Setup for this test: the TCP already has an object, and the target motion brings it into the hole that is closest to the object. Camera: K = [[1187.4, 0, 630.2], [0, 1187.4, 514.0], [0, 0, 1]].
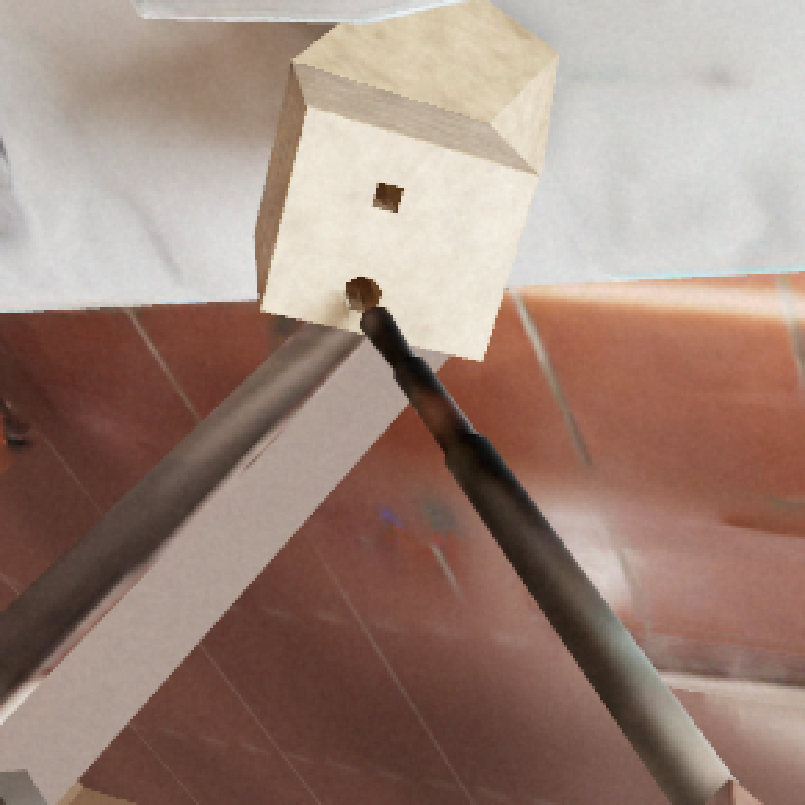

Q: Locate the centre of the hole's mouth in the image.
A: (362, 294)

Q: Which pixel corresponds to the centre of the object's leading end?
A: (374, 319)

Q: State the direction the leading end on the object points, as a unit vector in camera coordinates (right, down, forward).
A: [-0.48, -0.59, 0.65]

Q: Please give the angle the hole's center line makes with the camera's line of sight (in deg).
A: 19

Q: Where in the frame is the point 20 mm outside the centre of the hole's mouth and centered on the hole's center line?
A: (373, 328)

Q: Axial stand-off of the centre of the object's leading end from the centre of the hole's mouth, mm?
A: 11 mm

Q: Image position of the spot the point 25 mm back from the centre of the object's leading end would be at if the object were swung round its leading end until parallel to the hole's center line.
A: (389, 366)

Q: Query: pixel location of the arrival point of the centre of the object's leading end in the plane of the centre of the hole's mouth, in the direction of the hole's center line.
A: (368, 301)

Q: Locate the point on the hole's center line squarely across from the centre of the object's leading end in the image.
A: (367, 312)

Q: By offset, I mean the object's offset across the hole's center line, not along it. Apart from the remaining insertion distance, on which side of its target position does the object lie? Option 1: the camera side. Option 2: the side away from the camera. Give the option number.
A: 2

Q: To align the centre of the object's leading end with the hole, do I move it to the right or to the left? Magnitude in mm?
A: 1 mm left

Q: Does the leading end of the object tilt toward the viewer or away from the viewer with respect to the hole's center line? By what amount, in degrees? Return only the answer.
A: 14° toward

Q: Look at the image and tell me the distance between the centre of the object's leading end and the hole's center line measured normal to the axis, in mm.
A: 2
